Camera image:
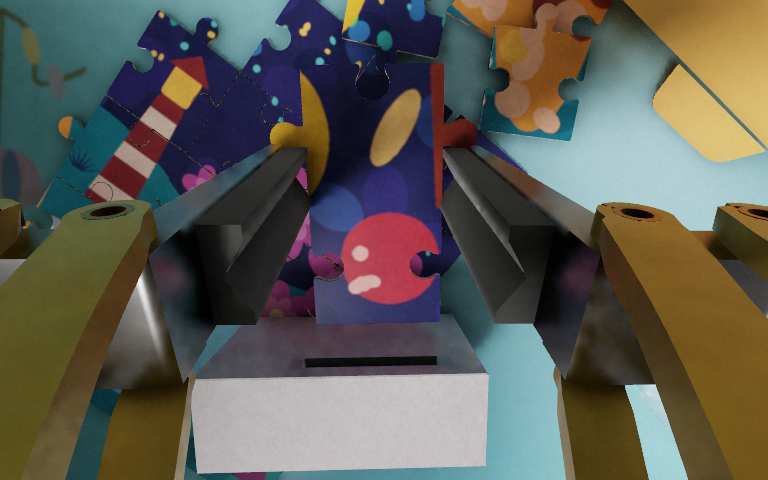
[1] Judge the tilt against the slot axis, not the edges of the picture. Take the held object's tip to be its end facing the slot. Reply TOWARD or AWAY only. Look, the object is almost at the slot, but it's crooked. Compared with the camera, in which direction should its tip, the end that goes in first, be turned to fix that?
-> TOWARD
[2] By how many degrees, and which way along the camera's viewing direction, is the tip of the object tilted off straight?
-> 5° away from the camera
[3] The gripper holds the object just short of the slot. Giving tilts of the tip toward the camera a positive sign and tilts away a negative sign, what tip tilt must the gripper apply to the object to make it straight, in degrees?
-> +5°
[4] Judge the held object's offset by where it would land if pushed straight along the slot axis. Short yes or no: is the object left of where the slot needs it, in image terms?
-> No
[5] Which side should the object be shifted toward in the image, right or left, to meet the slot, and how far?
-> Left, 2.8 mm
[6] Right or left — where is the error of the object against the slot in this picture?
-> Right
